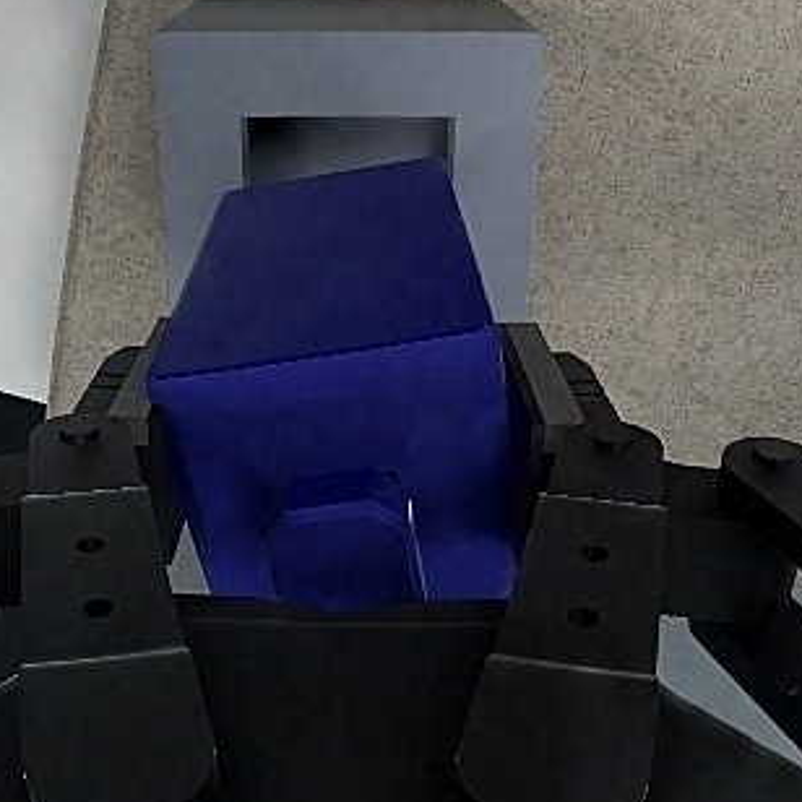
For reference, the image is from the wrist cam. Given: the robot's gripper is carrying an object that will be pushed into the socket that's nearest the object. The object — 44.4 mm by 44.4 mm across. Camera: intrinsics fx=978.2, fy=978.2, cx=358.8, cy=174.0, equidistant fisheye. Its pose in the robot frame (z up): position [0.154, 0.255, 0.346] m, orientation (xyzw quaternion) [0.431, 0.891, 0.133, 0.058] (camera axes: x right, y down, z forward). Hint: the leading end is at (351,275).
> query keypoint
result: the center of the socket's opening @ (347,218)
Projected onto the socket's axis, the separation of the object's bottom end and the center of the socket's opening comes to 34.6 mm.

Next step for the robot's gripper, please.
Roll the object 10.1° clockwise, as seen from its rear end. Then push it straight in.
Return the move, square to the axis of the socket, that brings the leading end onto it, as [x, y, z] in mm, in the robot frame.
[0.2, -0.7, 0.0]
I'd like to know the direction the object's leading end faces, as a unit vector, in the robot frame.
[0.00, 0.01, -1.00]
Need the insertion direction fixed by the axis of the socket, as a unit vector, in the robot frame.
[0.00, 0.00, -1.00]
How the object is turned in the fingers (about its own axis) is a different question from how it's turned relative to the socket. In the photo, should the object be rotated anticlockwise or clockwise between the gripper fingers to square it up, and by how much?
It should be rotated 10.7° clockwise between the fingers.
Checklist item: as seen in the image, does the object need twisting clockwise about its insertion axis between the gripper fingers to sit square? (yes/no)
Yes
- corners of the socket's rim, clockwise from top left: (239,115), (456,115), (449,313), (246,313)
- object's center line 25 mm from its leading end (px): (350,329)
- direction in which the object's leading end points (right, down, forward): [0.00, -0.29, 0.96]
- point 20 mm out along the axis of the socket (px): (347,248)
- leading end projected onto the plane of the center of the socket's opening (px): (350,219)
